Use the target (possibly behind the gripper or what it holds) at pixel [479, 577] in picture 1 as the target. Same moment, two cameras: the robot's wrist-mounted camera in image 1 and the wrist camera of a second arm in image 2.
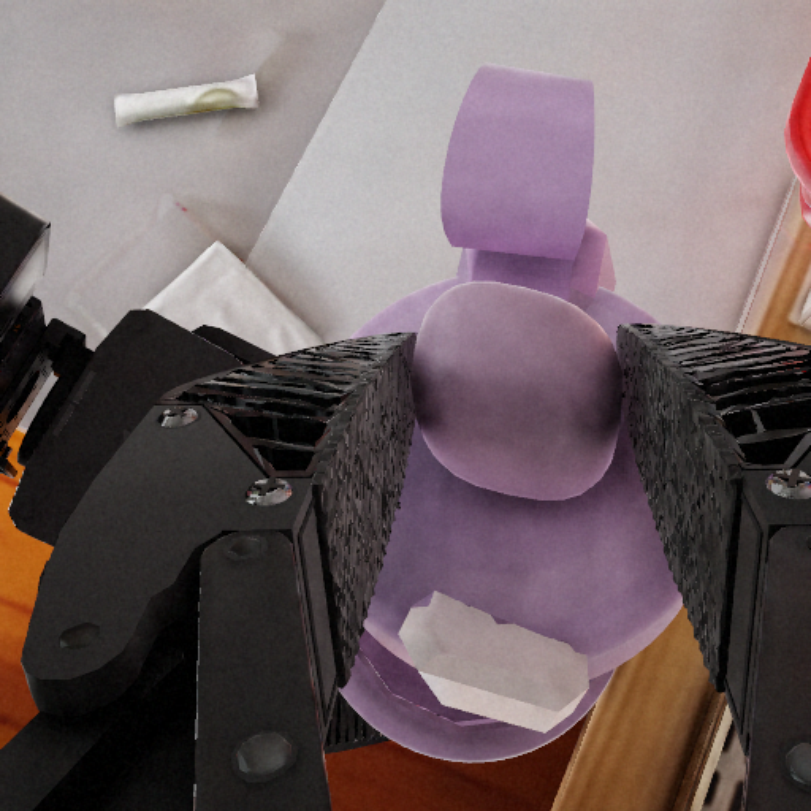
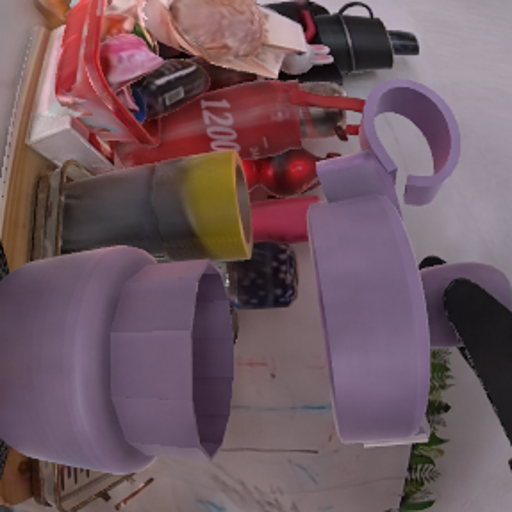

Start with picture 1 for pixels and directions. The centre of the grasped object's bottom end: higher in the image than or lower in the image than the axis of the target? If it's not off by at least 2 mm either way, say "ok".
higher

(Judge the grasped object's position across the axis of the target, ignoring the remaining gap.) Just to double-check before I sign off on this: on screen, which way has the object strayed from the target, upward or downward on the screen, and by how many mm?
Upward, 12.4 mm

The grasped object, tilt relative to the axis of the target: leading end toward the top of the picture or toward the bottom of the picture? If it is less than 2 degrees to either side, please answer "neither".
down

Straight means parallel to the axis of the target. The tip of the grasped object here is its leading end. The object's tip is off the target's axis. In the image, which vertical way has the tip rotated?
Down

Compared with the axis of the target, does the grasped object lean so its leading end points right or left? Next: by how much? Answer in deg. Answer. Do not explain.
8 degrees right

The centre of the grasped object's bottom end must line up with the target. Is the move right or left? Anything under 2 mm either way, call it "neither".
left

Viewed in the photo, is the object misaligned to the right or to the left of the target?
Right
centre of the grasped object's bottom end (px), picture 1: (508, 494)
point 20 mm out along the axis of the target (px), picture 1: (487, 567)
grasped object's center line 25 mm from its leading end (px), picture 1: (505, 444)
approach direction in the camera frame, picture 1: [-0.01, 0.30, 0.95]
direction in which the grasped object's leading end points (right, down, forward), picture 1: [0.13, 0.46, 0.88]
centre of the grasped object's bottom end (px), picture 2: (332, 322)
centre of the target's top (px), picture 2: (217, 360)
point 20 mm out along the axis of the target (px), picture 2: (272, 360)
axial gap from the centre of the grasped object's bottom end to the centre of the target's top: 41.8 mm
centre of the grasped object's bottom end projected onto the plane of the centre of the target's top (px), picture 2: (215, 326)
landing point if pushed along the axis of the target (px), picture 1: (489, 528)
